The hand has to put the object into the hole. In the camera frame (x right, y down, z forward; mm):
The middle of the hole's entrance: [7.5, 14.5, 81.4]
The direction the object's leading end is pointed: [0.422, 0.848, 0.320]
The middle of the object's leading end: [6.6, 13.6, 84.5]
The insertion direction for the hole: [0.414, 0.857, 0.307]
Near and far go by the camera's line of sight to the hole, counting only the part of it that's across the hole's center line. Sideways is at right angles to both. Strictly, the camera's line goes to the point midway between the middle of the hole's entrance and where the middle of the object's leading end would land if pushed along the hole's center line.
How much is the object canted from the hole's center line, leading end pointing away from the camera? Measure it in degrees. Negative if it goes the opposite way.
+1
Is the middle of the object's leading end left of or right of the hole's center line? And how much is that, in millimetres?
0.4 mm left
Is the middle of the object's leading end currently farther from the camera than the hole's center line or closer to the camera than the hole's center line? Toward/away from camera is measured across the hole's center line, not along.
Farther
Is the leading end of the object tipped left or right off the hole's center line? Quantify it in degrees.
1° right
